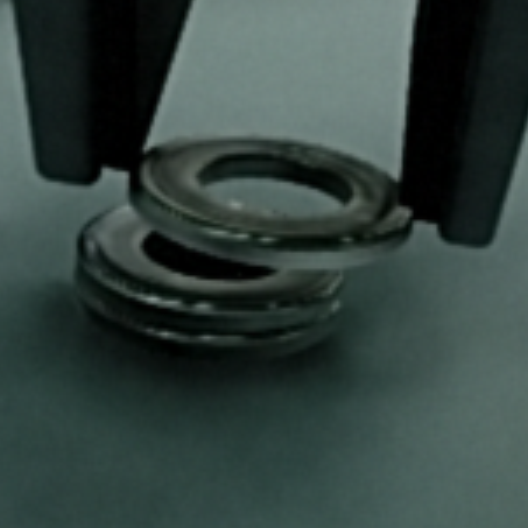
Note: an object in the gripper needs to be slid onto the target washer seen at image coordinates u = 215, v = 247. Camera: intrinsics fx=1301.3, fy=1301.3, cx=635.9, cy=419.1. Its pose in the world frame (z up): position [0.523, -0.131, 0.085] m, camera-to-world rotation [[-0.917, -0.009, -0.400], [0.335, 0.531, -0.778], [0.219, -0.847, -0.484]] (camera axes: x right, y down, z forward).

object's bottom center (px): (274, 209)
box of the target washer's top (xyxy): [76, 195, 346, 307]
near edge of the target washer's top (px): (208, 306)
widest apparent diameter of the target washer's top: 272 px
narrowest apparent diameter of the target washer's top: 109 px
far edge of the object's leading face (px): (275, 158)
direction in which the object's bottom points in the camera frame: [-0.22, 0.84, 0.49]
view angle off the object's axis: 67 degrees
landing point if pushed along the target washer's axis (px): (267, 281)
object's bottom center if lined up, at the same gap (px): (220, 176)
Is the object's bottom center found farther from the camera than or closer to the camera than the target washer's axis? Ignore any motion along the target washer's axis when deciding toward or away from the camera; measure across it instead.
closer
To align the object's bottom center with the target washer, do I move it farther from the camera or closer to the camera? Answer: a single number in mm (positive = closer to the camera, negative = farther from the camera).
-5.0
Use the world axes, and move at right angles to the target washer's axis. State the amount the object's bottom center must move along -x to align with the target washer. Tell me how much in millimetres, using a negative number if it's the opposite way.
-3.2
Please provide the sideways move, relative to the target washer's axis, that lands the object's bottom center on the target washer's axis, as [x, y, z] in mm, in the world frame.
[3.2, -5.4, 0.0]
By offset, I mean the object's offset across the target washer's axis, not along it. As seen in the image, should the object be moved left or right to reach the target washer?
Left
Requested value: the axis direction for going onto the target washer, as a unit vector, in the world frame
[0.00, 0.00, -1.00]
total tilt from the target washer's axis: 0 degrees
